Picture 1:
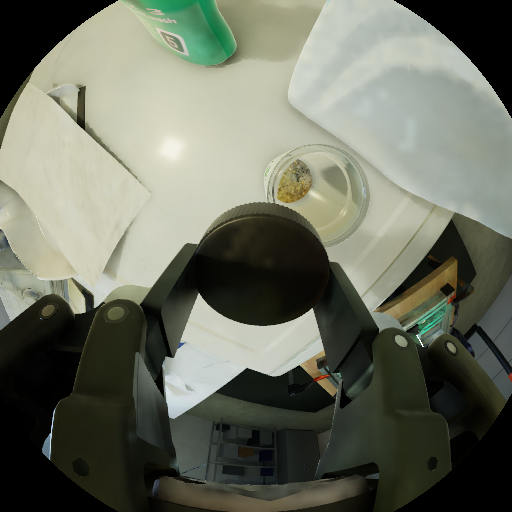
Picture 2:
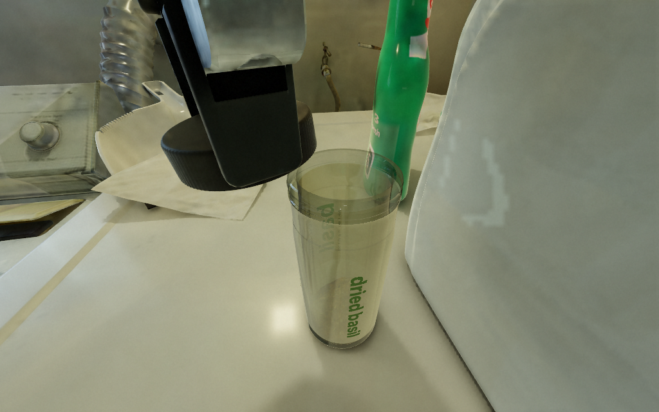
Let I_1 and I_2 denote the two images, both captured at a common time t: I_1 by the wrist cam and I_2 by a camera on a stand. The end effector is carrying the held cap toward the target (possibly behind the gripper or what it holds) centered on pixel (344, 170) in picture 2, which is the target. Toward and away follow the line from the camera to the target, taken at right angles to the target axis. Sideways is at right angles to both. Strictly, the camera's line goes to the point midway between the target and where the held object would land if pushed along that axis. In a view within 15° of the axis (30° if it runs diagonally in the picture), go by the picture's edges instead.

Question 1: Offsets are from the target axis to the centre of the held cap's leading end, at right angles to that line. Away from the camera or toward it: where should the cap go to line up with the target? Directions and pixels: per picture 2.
Toward it
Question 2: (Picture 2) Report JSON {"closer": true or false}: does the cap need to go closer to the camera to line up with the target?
{"closer": true}
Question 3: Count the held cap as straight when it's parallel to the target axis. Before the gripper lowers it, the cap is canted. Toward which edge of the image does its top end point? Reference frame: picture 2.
Left
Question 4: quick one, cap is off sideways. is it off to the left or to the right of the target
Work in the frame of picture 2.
to the left
